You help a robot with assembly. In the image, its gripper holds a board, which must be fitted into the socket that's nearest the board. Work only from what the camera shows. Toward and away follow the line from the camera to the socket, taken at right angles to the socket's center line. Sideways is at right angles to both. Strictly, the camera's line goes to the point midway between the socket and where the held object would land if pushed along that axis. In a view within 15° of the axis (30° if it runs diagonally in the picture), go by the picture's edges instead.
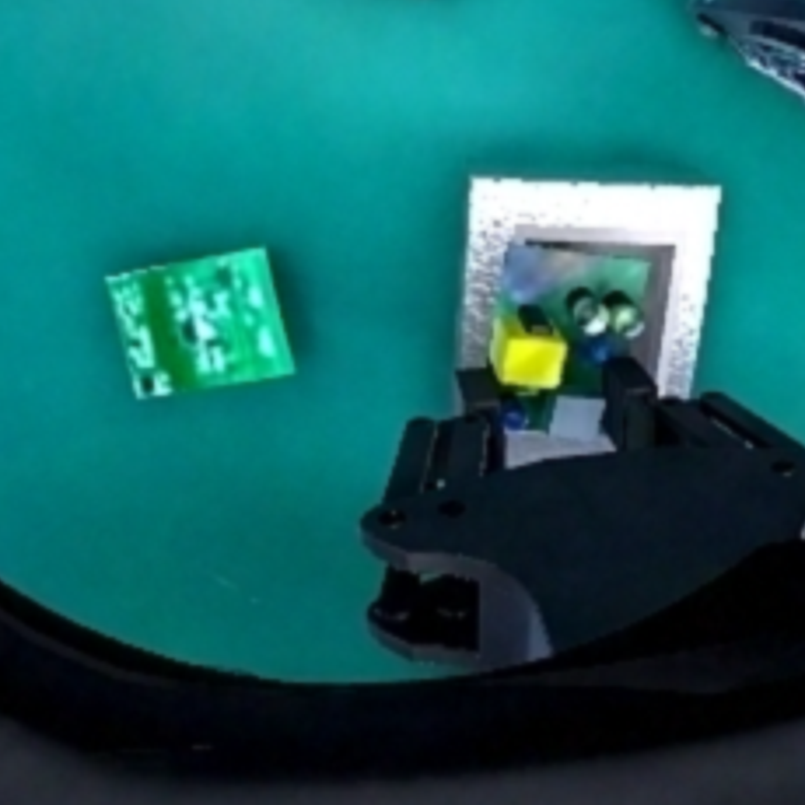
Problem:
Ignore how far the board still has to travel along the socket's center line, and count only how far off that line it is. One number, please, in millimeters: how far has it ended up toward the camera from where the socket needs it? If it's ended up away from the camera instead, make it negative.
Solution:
+7.8 mm
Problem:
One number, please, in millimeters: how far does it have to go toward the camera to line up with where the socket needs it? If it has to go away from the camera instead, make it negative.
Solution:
-7.8 mm
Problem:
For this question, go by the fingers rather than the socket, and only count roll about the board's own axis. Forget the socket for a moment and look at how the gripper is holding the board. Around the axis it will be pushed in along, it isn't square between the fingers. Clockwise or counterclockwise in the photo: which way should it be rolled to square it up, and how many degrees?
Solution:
counterclockwise, 10 degrees
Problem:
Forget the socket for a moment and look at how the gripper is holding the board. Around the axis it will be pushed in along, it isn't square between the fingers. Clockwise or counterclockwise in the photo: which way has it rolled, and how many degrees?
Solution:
clockwise, 10 degrees
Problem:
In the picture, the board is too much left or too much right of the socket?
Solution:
Too much left
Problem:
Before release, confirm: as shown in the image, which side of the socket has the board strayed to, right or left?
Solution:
Left
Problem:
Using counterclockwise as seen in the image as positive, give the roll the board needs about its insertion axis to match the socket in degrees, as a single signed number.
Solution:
6
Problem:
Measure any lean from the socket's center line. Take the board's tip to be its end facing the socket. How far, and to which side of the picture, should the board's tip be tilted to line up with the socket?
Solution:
6° to the right
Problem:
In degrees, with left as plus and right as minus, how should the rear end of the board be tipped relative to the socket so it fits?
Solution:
+6°
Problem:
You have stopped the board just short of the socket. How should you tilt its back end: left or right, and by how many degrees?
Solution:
Left, 6°
